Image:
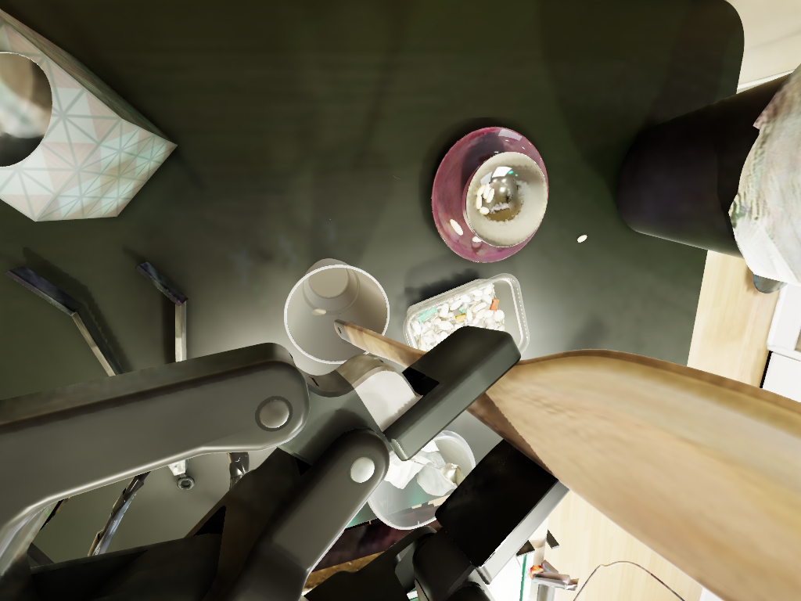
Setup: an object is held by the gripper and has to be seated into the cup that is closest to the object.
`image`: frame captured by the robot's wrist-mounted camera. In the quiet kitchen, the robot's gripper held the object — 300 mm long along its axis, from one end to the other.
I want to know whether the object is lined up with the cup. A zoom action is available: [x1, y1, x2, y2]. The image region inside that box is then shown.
[230, 200, 440, 410]
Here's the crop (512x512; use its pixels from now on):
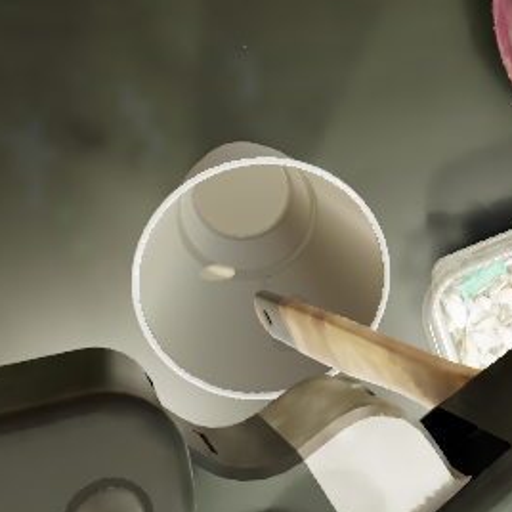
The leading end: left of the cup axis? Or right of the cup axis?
Left
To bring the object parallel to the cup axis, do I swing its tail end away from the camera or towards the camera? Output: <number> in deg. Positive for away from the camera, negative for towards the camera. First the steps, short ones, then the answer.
Leading end at [265, 313]
50 mm back along its center line: [302, 330]
If it were straight, that would be at [279, 370]
The difference has a component of 29.9 px towards the camera
At about 3.01 px/mm, that's 29.9 / 3.01 = 9.9 mm
Its tail end leans asin(9.9 / 50) = 11° that way, so its leading end points away from the camera
Final answer: 11
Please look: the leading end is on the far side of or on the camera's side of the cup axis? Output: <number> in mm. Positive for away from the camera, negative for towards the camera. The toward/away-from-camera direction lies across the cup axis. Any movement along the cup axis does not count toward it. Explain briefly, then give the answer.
Leading end at [265, 313], cup at [266, 283]
Gap along the axis ≈ 19.8 mm
Pushed straight in, it lands at [261, 295]
Its miss has a component of 10.6 px away from the camera
Scale that way ≈ 2.46 px/mm
Offset = 10.6 / 2.46 = 4.3 mm
Final answer: 4.3
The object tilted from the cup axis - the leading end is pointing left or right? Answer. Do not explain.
Left
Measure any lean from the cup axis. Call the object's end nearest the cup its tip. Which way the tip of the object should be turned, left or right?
It should be turned to the right.
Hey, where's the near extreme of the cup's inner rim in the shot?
[235, 166]
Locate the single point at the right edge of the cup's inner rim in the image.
[383, 253]
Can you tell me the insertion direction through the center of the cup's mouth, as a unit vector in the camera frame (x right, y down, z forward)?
[-0.26, -0.27, 0.93]
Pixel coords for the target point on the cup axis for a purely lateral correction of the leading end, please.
[271, 300]
